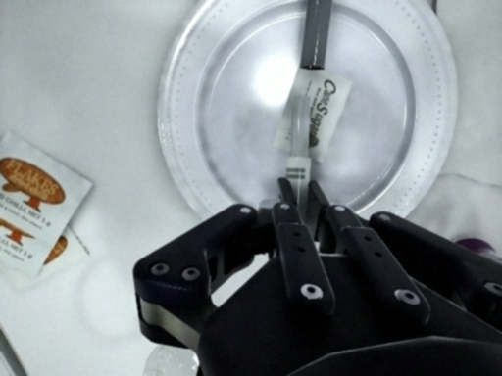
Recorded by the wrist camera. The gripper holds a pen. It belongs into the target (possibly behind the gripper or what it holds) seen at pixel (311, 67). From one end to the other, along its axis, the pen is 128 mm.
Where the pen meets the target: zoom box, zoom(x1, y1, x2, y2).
zoom(250, 60, 370, 180)
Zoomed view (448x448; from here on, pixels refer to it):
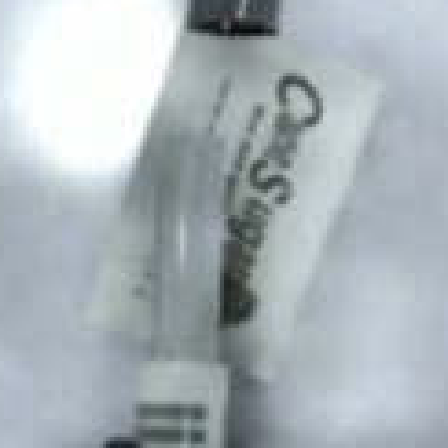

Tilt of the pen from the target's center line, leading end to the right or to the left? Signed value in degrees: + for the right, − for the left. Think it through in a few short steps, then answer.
Leading end at (193,142)
30 mm back along its center line: (183,327)
If it were straight, that would be at (171,327)
The difference has a component of 11.9 px to the right
At about 6.12 px/mm, that's 11.9 / 6.12 = 1.9 mm
Its tail end leans asin(1.9 / 30) = 4° that way, so its leading end points to the left
=> -4

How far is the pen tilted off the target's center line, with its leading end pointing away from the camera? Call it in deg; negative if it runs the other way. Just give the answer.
15
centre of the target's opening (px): (231,29)
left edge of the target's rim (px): (187,27)
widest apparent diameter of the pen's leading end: 68 px
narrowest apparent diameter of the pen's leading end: 21 px
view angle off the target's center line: 82°
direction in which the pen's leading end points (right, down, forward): [0.05, -1.00, -0.02]
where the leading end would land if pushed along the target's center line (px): (207,24)
